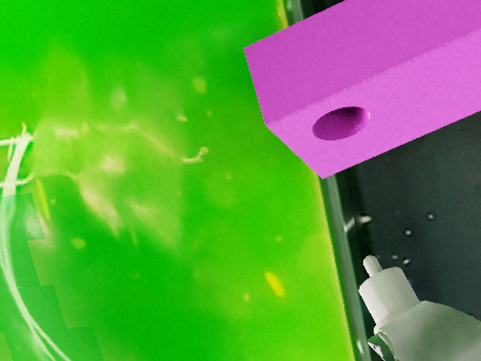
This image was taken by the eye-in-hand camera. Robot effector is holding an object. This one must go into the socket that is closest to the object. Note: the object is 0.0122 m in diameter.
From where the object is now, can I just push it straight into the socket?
No. Swing the object's rear end 10.4° to the left, pivoting on its leading end. Shift the object 0.003 m to the right and 0.001 m further from the camera. Then push it straight in.
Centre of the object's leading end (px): (367,256)
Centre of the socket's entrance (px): (341,123)
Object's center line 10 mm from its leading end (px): (388,296)
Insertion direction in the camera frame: [-0.29, -0.89, 0.35]
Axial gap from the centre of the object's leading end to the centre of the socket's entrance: 0.032 m
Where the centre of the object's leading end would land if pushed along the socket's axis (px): (326,127)
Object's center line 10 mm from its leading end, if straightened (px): (380,300)
